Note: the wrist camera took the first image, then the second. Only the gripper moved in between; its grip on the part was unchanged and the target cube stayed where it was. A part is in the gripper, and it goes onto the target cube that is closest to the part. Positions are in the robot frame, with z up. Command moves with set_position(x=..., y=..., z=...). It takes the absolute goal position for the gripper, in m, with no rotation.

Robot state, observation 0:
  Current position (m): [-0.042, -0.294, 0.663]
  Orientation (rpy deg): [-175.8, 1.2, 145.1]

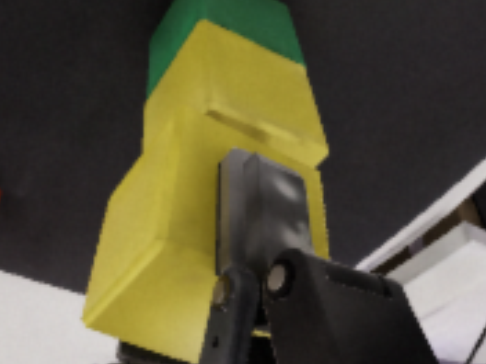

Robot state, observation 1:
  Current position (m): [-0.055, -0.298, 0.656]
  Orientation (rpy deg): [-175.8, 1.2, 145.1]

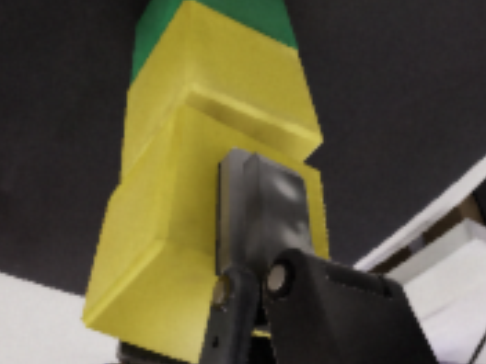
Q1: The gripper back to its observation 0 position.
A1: set_position(x=-0.042, y=-0.294, z=0.663)
